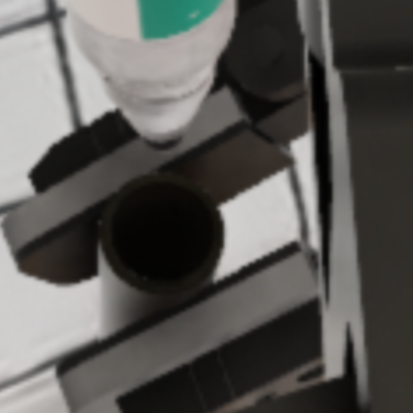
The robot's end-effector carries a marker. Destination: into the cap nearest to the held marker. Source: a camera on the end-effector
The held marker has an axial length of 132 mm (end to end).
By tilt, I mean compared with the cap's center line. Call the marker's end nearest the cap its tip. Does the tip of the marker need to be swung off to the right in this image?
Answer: No.
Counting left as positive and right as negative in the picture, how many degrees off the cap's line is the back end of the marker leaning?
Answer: 6°
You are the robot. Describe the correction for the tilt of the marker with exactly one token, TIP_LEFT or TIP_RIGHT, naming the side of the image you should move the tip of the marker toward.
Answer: TIP_LEFT
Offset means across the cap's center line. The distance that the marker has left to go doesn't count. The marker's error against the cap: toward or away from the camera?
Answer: Toward
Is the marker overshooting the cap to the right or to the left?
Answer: left
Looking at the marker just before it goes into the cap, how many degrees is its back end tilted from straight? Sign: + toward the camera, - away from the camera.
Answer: -3°
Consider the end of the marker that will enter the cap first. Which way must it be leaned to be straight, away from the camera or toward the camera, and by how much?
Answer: Away from the camera, 3°
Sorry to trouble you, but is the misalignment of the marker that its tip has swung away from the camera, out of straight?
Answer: No
